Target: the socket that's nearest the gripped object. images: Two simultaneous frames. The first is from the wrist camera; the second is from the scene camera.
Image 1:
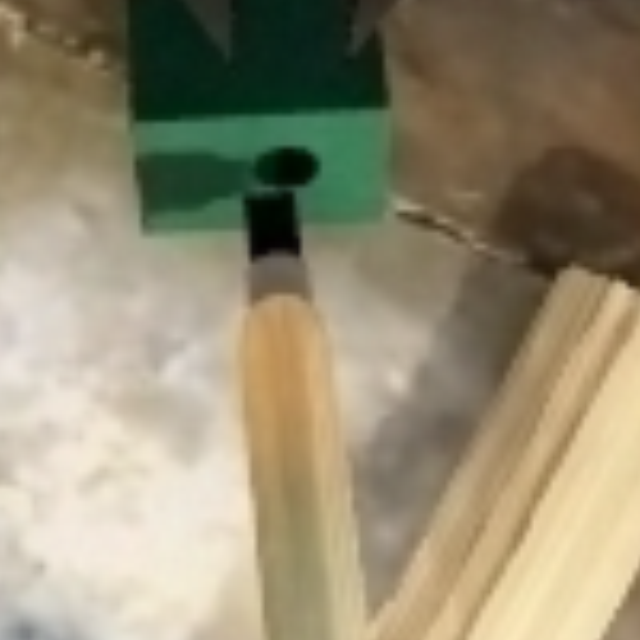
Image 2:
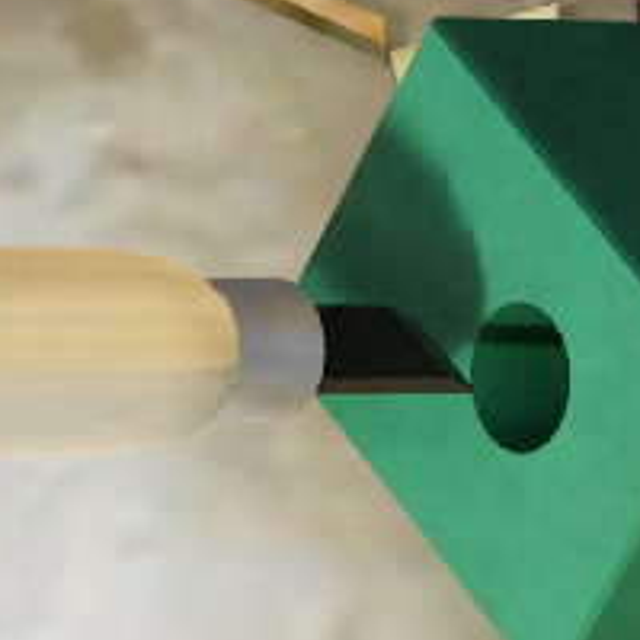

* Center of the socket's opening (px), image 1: (285, 168)
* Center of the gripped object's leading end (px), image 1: (268, 192)
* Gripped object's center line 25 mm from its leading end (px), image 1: (284, 341)
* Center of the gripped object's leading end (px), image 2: (449, 352)
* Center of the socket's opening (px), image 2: (520, 377)
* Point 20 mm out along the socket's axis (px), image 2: (264, 383)
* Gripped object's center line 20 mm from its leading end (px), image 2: (198, 354)
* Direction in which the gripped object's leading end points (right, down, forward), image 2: [0.68, -0.05, 0.73]
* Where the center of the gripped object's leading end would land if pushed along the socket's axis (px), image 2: (498, 352)
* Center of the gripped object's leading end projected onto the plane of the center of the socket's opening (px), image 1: (267, 169)
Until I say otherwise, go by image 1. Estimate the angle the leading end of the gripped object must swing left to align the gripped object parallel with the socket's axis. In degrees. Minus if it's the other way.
-1
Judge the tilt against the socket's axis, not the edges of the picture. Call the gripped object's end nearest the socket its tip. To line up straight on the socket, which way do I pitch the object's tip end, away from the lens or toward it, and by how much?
Toward the lens, 2°
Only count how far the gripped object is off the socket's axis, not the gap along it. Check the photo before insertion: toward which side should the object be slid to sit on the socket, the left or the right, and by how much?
The right, 2.6 mm
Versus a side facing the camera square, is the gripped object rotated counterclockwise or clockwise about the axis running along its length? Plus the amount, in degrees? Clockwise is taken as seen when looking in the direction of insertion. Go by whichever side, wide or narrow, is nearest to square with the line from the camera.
Unclear from this view: somewhere between 27° clockwise and 12° counterclockwise. A closer look or another angle would help.
